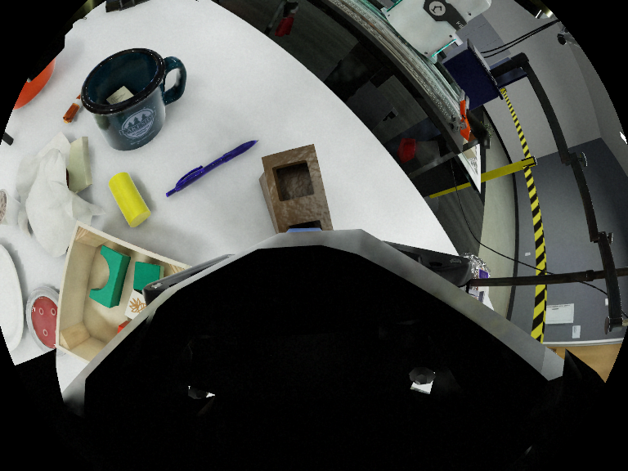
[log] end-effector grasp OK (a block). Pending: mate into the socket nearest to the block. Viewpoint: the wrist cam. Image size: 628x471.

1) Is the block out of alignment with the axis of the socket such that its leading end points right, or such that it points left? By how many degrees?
Hard to tell from this view: somewhere between 23° left and 10° right. A closer look or another angle would help.
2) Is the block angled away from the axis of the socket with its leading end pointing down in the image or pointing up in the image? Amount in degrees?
Hard to tell from this view: probably between 23° up and 10° down. A closer look or another angle would help.
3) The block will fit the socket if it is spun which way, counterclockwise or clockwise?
counterclockwise
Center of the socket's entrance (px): (306, 239)
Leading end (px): (305, 244)
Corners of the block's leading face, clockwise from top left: (288, 228), (320, 227), (322, 259), (290, 261)
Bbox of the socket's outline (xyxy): [285, 218, 327, 259]
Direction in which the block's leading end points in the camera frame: [-0.03, -0.10, 0.99]
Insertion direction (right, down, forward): [0.05, -0.20, 0.98]
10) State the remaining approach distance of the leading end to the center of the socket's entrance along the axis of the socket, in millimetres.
Unclear when looking along the axis: probably 7 to 30 mm. A look from the side would help.
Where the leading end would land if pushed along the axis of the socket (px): (306, 241)
